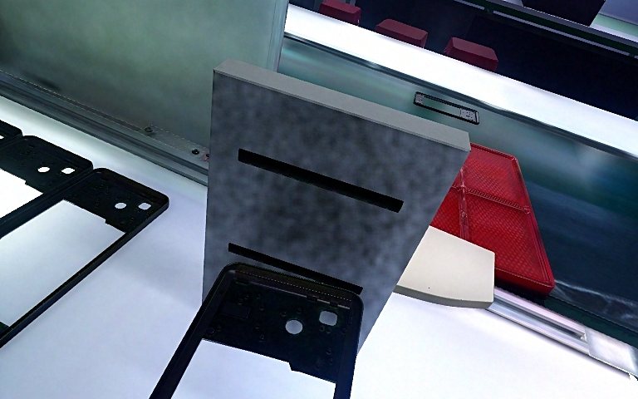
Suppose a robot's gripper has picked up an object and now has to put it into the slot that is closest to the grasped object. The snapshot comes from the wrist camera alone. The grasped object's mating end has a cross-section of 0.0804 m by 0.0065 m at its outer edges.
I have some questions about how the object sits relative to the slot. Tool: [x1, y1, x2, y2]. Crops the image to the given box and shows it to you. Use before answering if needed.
[140, 129, 410, 399]
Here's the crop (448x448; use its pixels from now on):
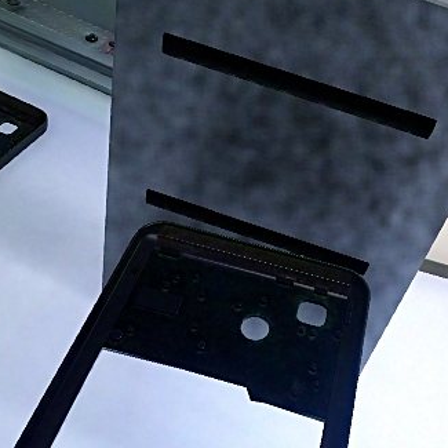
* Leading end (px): (256, 249)
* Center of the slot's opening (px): (255, 232)
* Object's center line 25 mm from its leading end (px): (235, 309)
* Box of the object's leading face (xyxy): [158, 217, 360, 282]
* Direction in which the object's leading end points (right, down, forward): [0.21, -0.58, 0.78]
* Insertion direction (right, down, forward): [0.22, -0.58, 0.78]
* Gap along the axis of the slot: 6.8 mm
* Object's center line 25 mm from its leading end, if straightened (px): (235, 309)
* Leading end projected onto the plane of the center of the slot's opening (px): (262, 235)
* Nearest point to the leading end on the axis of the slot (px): (250, 246)
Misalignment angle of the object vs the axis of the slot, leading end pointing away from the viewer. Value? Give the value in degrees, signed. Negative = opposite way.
0
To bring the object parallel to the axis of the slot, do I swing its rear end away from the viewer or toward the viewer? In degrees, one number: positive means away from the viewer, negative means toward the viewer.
0
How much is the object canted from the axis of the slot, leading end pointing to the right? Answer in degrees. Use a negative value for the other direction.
-1
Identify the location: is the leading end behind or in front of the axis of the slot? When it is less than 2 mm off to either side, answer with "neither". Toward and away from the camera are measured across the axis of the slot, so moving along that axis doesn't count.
neither
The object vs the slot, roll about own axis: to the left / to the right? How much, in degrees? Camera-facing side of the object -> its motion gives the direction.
5° left
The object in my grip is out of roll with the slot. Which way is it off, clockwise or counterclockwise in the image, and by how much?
Counterclockwise, by 5°.
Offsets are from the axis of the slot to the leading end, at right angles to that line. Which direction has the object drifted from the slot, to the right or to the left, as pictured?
It has drifted to the right.
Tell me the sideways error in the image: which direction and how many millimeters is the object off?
Right, 2.5 mm
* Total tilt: 1°
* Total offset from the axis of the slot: 2.5 mm
